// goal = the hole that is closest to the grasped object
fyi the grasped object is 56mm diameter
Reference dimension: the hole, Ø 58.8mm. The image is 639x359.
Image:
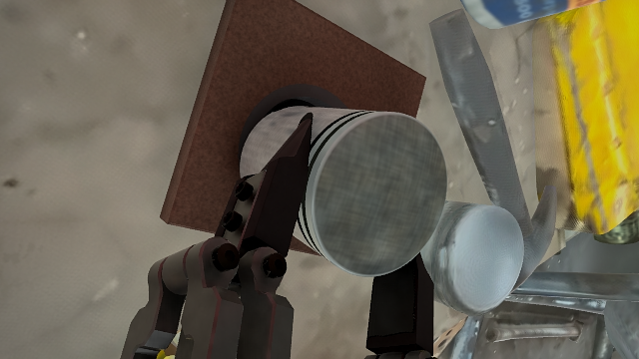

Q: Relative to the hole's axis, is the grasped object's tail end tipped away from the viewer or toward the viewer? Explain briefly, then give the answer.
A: Leading end at (296, 165)
50 mm back along its center line: (354, 186)
If it were straight, that would be at (360, 172)
The difference has a component of 3.6 px toward the viewer
At about 2.16 px/mm, that's 3.6 / 2.16 = 1.7 mm
Its tail end leans asin(1.7 / 50) = 2° that way, so its leading end points away from the viewer
=> toward

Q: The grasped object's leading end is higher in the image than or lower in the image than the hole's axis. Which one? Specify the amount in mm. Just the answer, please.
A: lower, 5.0 mm

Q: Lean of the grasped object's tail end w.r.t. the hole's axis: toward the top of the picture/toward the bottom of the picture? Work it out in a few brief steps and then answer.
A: Leading end at (296, 165)
50 mm back along its center line: (354, 186)
If it were straight, that would be at (360, 172)
The difference has a component of 14.2 px toward the bottom of the picture
At about 2.68 px/mm, that's 14.2 / 2.68 = 5.3 mm
Its tail end leans asin(5.3 / 50) = 6° that way, so its leading end points toward the top of the picture
=> down

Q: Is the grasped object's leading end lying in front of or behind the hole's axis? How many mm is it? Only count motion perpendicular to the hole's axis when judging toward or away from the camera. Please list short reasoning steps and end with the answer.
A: Leading end at (296, 165), hole at (305, 156)
Gap along the axis ≈ 7.3 mm
Pushed straight in, it lands at (289, 164)
Its miss has a component of 15.3 px toward the viewer
Scale that way ≈ 1.78 px/mm
Offset = 15.3 / 1.78 = 8.6 mm
=> in front, 8.6 mm

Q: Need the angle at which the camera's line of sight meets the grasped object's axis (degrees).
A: 27 deg

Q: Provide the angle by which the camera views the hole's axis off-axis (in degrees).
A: 29 deg

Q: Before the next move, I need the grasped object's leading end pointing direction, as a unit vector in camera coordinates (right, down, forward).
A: [-0.48, -0.18, 0.86]

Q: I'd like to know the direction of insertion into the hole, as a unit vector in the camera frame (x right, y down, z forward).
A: [-0.52, -0.08, 0.85]
